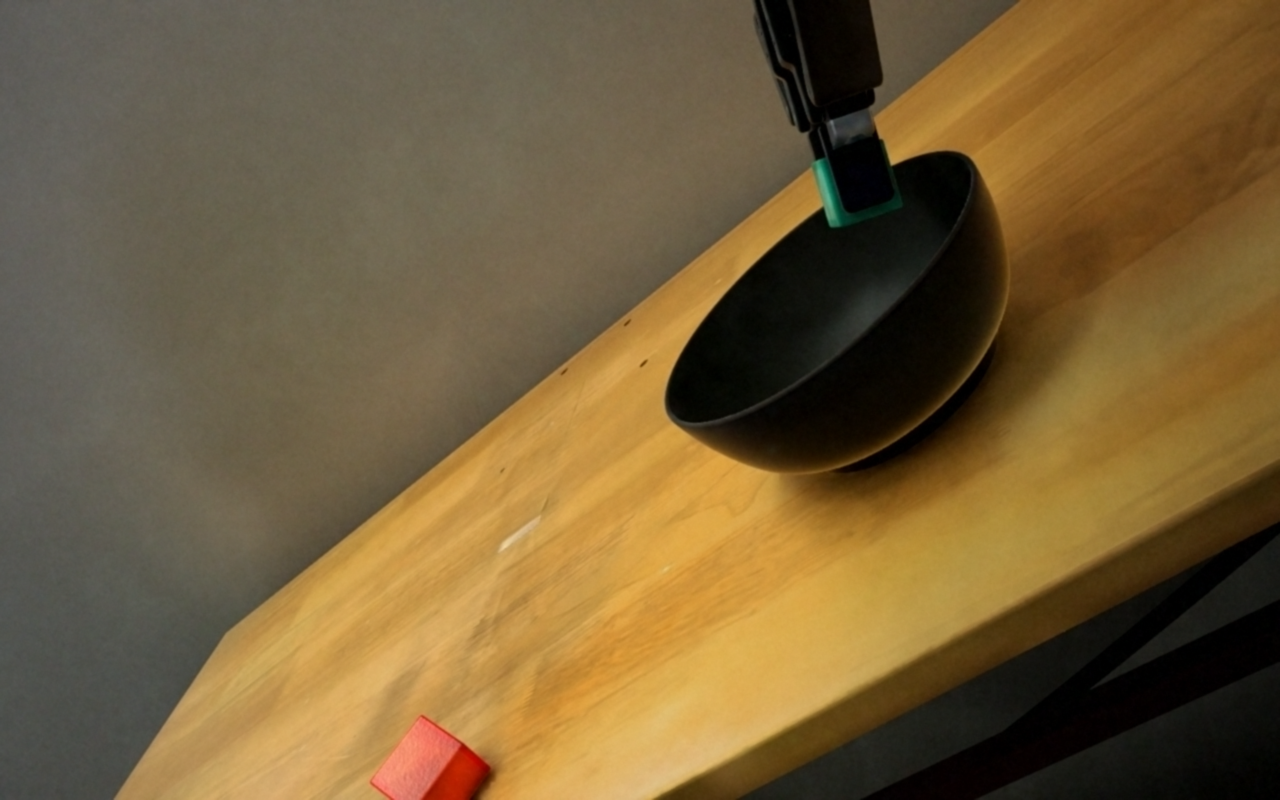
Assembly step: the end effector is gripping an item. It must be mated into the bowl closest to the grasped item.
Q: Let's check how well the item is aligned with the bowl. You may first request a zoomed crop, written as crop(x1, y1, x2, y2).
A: crop(560, 0, 1280, 720)
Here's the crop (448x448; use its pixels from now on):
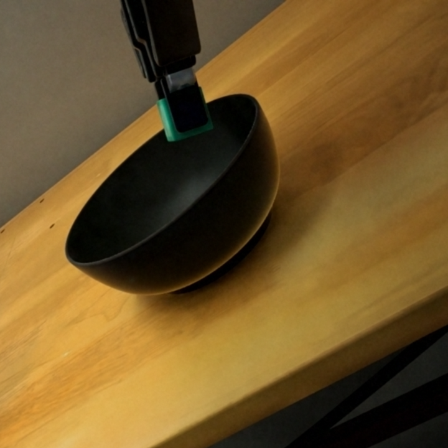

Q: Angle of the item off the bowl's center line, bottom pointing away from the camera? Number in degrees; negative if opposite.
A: -14

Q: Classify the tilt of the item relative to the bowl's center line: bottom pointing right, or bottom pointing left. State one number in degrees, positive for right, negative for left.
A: -23

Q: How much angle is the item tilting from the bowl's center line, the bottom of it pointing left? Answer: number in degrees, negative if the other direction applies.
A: 23

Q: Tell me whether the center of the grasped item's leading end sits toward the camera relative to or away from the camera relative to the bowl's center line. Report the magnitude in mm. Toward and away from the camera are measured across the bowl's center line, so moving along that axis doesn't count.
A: Can't tell exactly from this view: somewhere between 9 mm toward and 1 mm away. I'd look again from closer, or from another side.

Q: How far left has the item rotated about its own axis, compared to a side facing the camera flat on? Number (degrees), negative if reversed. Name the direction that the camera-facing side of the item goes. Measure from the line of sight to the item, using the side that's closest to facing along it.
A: -10

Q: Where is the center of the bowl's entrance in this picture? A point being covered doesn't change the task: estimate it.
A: [154, 177]

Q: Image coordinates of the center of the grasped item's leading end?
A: [190, 135]

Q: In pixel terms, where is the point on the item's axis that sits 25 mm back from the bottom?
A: [179, 100]

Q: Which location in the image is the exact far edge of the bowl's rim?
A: [136, 150]

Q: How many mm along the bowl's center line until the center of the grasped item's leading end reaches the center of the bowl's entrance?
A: 8 mm

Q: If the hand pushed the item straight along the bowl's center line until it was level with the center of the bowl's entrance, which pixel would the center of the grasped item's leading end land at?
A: [197, 144]
